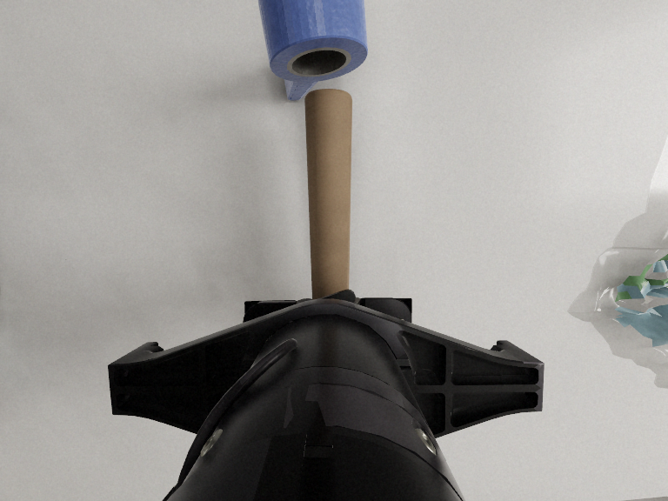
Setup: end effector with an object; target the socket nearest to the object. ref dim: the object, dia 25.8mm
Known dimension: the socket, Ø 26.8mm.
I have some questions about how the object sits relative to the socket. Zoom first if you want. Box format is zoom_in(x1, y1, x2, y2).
zoom_in(150, 0, 440, 290)
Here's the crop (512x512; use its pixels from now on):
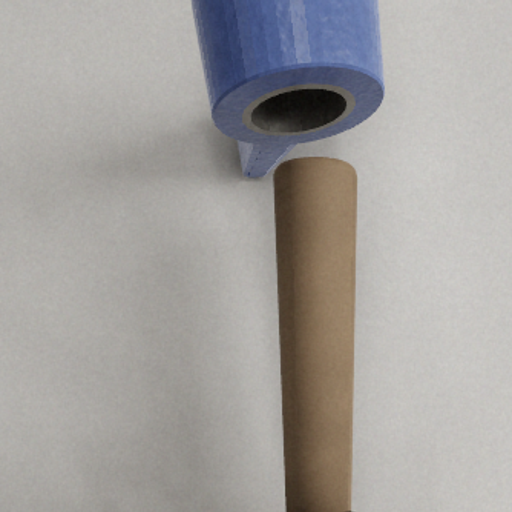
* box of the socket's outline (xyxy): [250, 88, 346, 132]
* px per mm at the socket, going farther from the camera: 1.5
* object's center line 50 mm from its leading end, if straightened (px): (335, 334)
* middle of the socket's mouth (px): (298, 113)
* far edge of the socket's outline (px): (301, 131)
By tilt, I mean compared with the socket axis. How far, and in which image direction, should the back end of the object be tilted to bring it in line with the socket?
7° to the right
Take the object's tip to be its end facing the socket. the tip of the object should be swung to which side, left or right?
left
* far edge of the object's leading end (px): (316, 178)
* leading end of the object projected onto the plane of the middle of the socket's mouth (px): (309, 122)
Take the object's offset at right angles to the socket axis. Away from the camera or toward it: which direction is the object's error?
Away from the camera.
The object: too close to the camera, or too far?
Too far
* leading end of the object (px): (315, 167)
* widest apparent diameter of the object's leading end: 82 px
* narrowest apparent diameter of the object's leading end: 24 px
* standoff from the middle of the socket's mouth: 11.5 mm
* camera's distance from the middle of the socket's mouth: 15.0 cm
